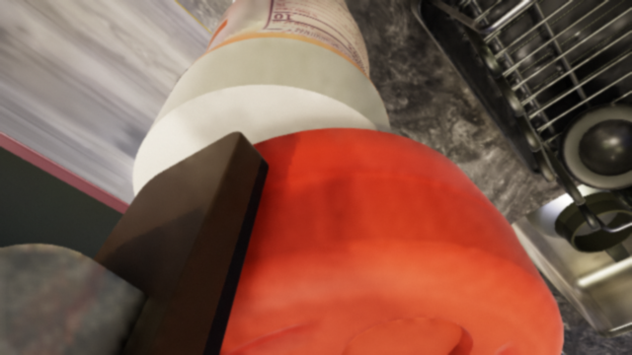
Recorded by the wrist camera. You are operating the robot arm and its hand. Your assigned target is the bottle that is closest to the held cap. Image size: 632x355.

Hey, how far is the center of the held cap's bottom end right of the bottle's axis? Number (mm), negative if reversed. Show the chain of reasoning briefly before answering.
Leading end at (328,261), bottle at (272,206)
Gap along the axis ≈ 11.8 mm
Pushed straight on, it lands at (326,226)
Its miss has a component of 54.7 px right
Scale that way ≈ 3.81 px/mm
Offset = 54.7 / 3.81 = 14.4 mm
=> 14.4

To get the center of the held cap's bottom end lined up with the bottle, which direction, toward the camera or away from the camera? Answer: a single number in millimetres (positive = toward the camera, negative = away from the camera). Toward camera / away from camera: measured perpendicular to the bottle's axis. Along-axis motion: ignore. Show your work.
Leading end at (328,261), bottle at (272,206)
Gap along the axis ≈ 11.8 mm
Pushed straight on, it lands at (326,226)
Its miss has a component of 19.1 px away from the camera
Scale that way ≈ 2.8 px/mm
Offset = 19.1 / 2.8 = 6.8 mm
=> 6.8

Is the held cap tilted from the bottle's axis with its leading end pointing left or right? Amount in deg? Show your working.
Leading end at (328,261)
20 mm back along its center line: (341,339)
If it were straight, that would be at (333,342)
The difference has a component of 7.3 px right
At about 5.11 px/mm, that's 7.3 / 5.11 = 1.4 mm
Its back end leans asin(1.4 / 20) = 4° that way, so its leading end points left
=> Left, 4 degrees

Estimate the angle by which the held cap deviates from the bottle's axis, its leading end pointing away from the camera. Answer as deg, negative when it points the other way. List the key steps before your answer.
If it were straight, the held cap would be seen about 50° from end-on
It's seen about 48° from end-on
Its back end leans 50 - 48 = 2° toward the camera, so its leading end points away from the camera
=> 2
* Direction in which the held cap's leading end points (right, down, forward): [-0.09, -0.55, 0.83]
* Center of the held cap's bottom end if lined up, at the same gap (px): (267,240)
